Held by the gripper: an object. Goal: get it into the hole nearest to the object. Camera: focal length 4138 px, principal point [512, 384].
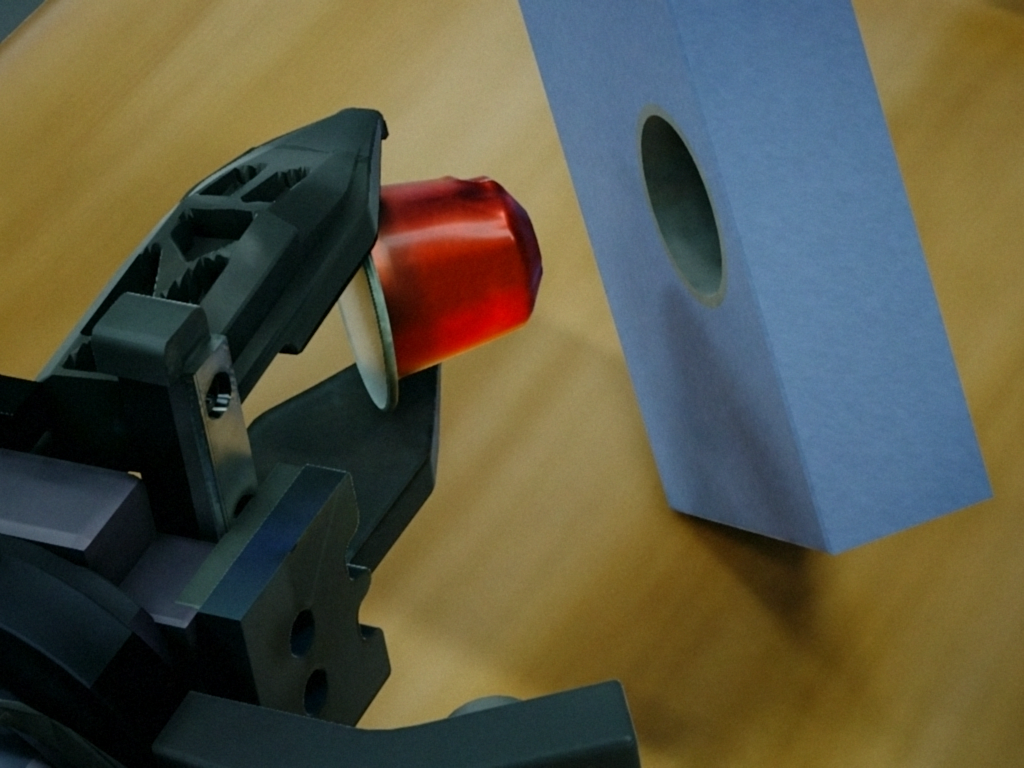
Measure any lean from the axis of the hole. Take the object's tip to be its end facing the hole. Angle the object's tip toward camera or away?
away
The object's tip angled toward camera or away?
toward
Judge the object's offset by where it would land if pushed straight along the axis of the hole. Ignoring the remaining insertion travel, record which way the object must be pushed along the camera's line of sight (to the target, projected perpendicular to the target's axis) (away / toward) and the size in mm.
Toward, 12.3 mm
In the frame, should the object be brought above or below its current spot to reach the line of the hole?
Below
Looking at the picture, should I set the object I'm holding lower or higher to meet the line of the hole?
lower
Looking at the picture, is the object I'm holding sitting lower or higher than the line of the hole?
higher
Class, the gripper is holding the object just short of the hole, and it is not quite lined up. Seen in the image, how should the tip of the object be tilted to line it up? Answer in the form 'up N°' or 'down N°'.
up 4°
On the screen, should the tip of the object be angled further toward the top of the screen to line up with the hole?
Yes
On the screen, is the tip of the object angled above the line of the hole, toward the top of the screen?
No
